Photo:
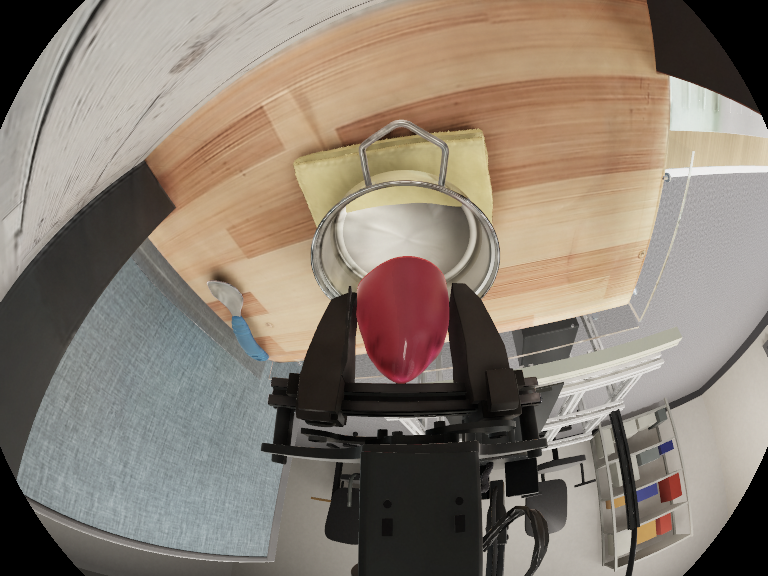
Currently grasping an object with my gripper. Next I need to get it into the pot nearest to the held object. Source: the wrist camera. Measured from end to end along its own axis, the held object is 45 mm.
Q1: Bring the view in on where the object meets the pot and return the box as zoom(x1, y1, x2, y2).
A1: zoom(130, 60, 580, 510)
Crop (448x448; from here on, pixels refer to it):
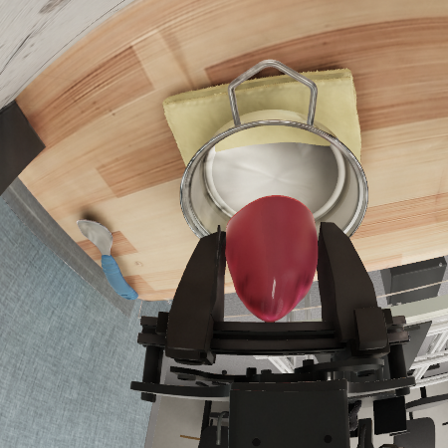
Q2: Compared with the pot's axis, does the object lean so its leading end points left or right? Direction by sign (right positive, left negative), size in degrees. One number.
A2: -3
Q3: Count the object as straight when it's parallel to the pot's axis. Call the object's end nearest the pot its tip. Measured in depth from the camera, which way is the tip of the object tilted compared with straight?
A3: Toward the camera
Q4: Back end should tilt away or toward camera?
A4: toward
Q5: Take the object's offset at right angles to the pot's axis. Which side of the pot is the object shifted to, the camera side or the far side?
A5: The camera side, 7.5 mm.
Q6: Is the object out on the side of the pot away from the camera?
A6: No
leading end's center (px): [272, 227]
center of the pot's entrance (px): [272, 209]
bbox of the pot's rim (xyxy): [182, 123, 365, 265]
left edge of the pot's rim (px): [181, 206]
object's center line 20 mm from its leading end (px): [273, 266]
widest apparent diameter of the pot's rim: 182 px
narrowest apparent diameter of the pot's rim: 142 px
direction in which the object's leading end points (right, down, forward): [0.01, -0.80, 0.60]
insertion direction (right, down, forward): [0.08, -0.71, 0.70]
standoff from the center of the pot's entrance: 20.6 mm
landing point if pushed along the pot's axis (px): [273, 198]
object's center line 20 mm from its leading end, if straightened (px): [270, 263]
